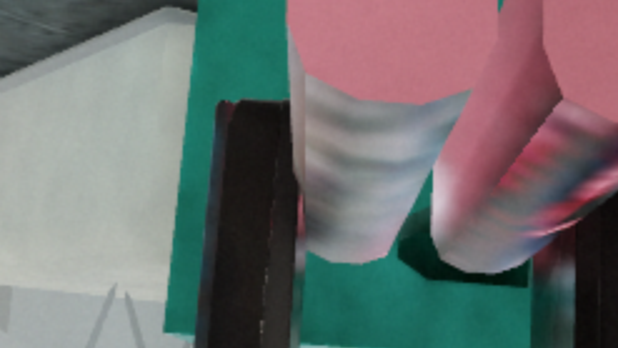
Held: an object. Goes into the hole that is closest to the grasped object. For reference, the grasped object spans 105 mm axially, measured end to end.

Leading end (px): (399, 240)

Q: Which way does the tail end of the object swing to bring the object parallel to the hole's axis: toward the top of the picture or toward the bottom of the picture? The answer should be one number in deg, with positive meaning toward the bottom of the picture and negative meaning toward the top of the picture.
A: 0.7
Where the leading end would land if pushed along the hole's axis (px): (398, 241)
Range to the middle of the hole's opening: 16.4 cm
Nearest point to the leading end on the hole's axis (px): (483, 244)

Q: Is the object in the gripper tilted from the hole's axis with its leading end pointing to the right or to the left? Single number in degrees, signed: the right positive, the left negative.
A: -0.5

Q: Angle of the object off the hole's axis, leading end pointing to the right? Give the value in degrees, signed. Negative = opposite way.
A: -0.5
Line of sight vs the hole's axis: 9.7°

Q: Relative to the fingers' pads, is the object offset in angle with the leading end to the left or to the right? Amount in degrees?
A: 1.0° left
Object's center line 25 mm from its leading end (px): (414, 210)
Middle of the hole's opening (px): (483, 245)
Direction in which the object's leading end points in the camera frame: [-0.10, 0.13, 0.99]
